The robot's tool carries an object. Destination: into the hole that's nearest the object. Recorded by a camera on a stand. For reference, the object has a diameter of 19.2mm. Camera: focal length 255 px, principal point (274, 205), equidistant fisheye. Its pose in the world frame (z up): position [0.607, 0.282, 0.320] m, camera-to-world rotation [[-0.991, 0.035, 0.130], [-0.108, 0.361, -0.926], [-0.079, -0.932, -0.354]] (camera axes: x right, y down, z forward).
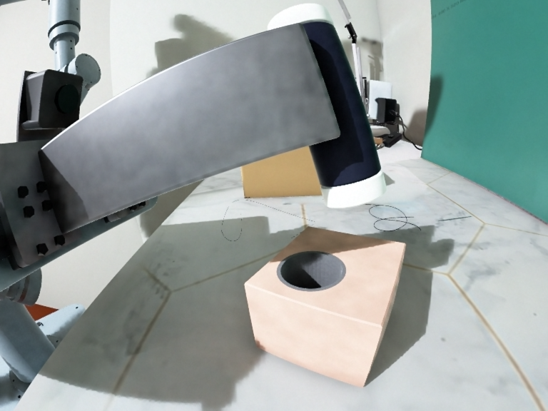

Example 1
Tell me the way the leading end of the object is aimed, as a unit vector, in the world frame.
[-0.24, 0.12, -0.96]
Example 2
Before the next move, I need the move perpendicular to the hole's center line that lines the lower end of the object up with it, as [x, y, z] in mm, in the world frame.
[13.9, 0.9, 0.0]
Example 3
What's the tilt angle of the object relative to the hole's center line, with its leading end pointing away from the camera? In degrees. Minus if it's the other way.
-6
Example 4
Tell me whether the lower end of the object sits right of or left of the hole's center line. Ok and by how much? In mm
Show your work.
Leading end at (355, 197), hole at (311, 269)
Gap along the axis ≈ 24.7 mm
Pushed straight in, it lands at (351, 265)
Its miss has a component of 40.3 px right
Scale that way ≈ 2.95 px/mm
Offset = 40.3 / 2.95 = 13.7 mm
=> Right, 13.7 mm
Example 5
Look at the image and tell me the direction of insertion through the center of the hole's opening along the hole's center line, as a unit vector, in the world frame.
[0.00, 0.00, -1.00]
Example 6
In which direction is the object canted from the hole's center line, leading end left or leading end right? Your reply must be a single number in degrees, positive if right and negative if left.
15
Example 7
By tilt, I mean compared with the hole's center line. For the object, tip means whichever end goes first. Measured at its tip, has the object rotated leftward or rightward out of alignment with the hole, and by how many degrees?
Rightward, 15°
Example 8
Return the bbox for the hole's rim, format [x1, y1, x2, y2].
[280, 252, 342, 288]
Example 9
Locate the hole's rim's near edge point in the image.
(308, 288)
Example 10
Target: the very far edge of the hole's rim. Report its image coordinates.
(313, 252)
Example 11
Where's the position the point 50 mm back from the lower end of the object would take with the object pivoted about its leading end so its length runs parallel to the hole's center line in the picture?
(348, 25)
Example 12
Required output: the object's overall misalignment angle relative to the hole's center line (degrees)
16 deg
